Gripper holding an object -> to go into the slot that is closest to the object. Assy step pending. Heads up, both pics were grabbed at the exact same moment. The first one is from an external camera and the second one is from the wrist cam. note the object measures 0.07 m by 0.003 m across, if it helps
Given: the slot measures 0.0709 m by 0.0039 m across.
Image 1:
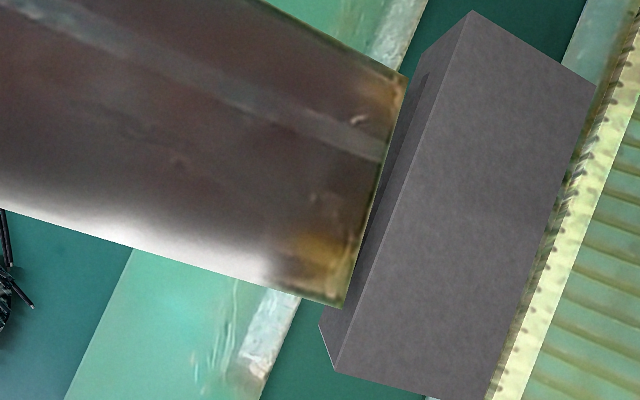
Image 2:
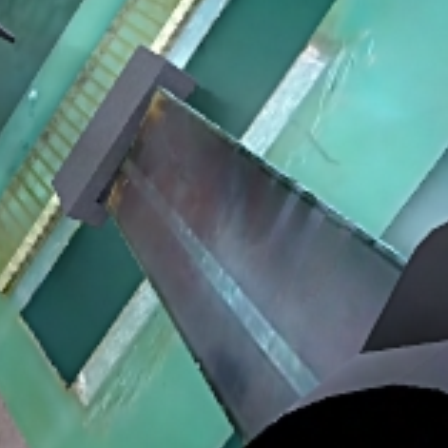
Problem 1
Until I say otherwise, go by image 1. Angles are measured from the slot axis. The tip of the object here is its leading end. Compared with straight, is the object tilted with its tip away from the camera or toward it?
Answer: It's tilted with its tip away from the camera.
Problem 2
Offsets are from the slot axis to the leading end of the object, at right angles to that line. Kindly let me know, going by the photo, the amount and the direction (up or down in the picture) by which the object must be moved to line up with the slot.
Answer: Up, 0.8 mm
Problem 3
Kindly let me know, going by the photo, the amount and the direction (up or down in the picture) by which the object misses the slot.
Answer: Down, 0.8 mm
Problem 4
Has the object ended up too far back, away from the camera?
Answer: No
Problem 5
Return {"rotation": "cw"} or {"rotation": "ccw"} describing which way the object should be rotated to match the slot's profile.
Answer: {"rotation": "cw"}
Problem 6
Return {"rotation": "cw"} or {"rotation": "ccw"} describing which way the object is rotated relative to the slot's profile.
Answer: {"rotation": "ccw"}
